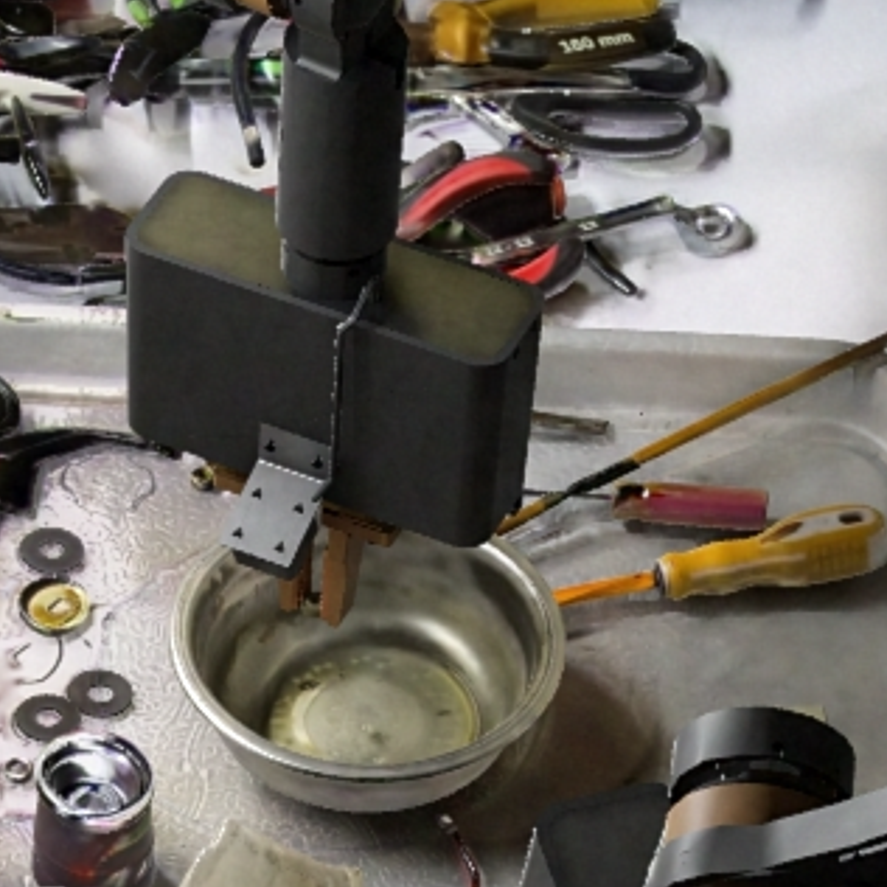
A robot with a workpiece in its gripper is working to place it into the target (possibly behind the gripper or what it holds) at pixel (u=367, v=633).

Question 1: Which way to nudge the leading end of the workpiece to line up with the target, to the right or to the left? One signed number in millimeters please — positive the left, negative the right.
-19.6

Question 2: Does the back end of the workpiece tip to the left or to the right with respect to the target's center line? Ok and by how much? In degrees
Hard to tell from this view: probably between 22 deg left and 11 deg right. I'd look again from closer, or from another side.

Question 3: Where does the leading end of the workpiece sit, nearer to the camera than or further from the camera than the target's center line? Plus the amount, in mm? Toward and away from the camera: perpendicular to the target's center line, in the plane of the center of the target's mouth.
Further, 7.8 mm
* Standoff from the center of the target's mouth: 3.0 mm
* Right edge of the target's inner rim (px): (551, 645)
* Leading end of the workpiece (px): (314, 608)
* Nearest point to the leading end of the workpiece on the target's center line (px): (368, 627)
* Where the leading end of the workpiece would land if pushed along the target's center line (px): (314, 614)

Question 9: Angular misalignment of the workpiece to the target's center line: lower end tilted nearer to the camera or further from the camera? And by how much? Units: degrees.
Hard to tell from this view: probably between 19 deg nearer and 15 deg further. A closer look or another angle would help.
